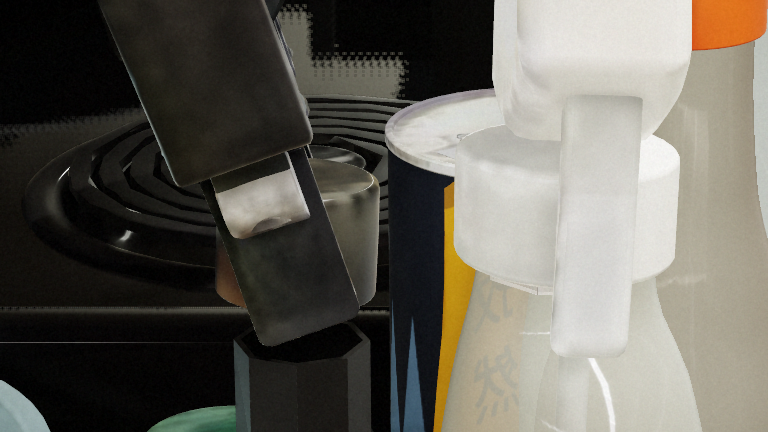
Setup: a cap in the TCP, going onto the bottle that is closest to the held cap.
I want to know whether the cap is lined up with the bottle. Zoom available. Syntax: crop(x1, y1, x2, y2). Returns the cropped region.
crop(180, 150, 460, 430)
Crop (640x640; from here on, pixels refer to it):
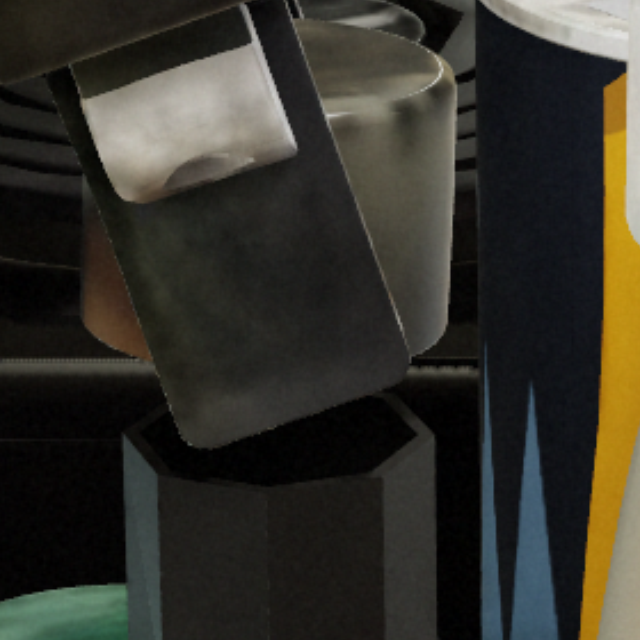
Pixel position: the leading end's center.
(263, 321)
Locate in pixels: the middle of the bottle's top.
(276, 433)
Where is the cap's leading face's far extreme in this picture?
(261, 262)
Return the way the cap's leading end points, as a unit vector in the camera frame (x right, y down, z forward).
[-0.06, 0.95, 0.30]
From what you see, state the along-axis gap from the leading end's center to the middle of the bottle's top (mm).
7.9 mm
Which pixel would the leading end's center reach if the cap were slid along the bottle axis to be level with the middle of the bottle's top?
(265, 401)
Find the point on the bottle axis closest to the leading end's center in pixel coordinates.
(274, 352)
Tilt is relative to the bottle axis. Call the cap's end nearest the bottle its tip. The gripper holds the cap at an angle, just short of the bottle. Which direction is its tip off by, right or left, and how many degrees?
Left, 4 degrees
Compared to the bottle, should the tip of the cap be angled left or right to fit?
Right.
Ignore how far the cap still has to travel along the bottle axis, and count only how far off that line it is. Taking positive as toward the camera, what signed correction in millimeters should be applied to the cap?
+8.0 mm
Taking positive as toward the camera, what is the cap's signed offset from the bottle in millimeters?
-8.0 mm
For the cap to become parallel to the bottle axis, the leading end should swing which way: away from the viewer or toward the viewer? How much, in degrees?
away, 1°
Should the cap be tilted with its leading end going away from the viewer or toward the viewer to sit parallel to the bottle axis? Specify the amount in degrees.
away, 1°
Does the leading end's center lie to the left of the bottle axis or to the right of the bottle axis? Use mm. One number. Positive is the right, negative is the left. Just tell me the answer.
-1.0
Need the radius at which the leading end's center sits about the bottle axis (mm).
8.0 mm
